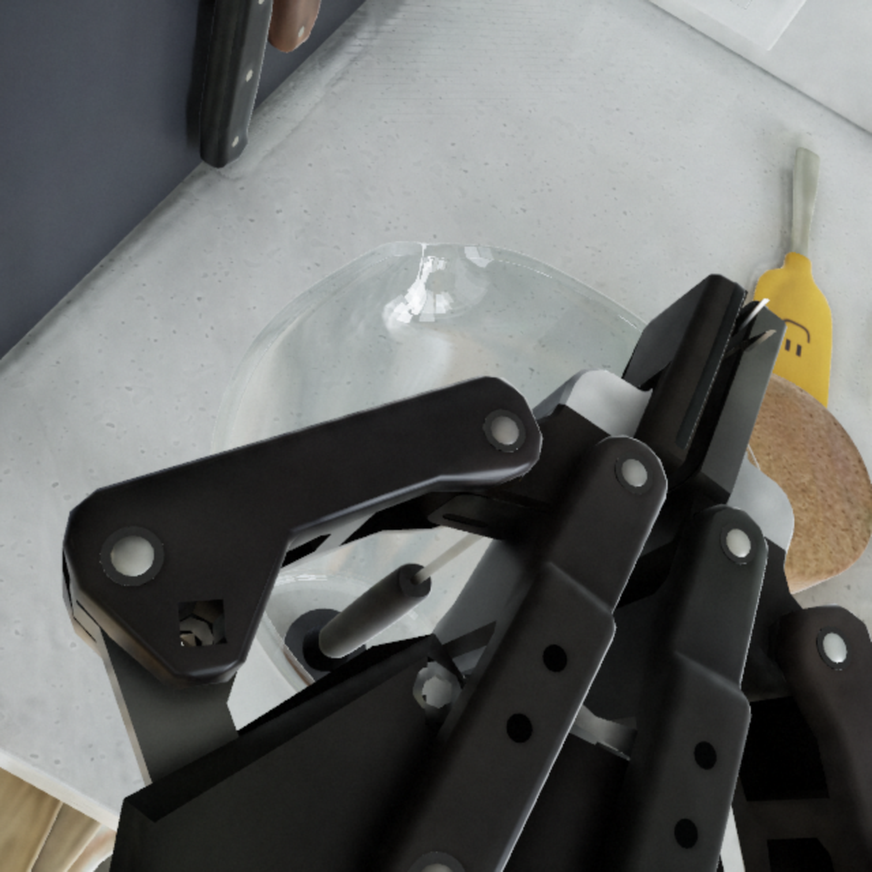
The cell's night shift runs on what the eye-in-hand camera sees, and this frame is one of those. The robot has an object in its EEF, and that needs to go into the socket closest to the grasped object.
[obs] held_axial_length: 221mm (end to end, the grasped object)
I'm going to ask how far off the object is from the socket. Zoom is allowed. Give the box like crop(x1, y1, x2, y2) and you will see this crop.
crop(230, 570, 370, 710)
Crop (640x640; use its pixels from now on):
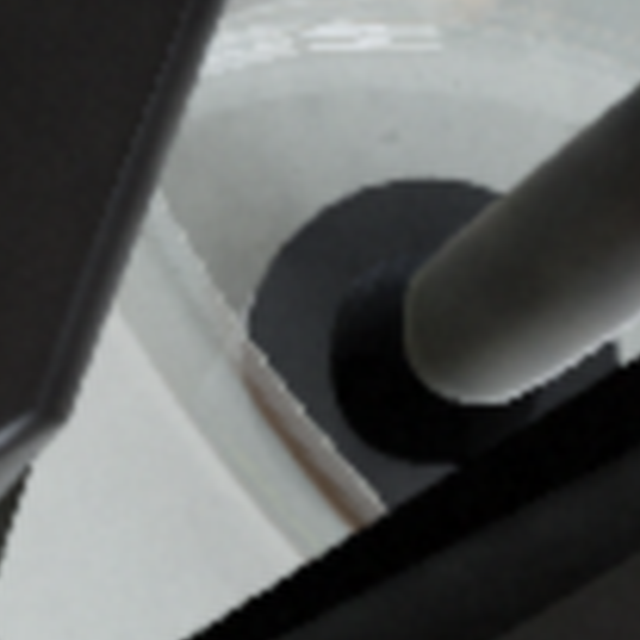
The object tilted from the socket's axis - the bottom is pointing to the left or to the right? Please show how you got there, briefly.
Bottom at (471, 330)
30 mm back along its center line: (596, 236)
If it were straight, that would be at (561, 202)
The difference has a component of 37.4 px to the right
At about 13.88 px/mm, that's 37.4 / 13.88 = 2.7 mm
Its upper end leans asin(2.7 / 30) = 5° that way, so its bottom points to the left
Final answer: Left
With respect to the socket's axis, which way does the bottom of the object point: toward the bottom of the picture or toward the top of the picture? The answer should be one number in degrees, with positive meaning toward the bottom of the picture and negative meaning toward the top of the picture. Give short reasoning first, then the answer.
Bottom at (471, 330)
30 mm back along its center line: (596, 236)
If it were straight, that would be at (561, 202)
The difference has a component of 29.5 px toward the bottom of the picture
At about 13.62 px/mm, that's 29.5 / 13.62 = 2.2 mm
Its upper end leans asin(2.2 / 30) = 4° that way, so its bottom points toward the top of the picture
Final answer: -4
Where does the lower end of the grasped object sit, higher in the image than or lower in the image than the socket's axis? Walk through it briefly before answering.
Bottom at (471, 330), socket at (436, 358)
Gap along the axis ≈ 3.1 mm
Pushed straight in, it lands at (462, 342)
Its miss has a component of 18.6 px toward the top of the picture
Scale that way ≈ 12.71 px/mm
Offset = 18.6 / 12.71 = 1.5 mm
Final answer: Higher
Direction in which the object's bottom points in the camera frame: [-0.39, 0.41, 0.83]
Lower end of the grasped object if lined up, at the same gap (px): (444, 346)
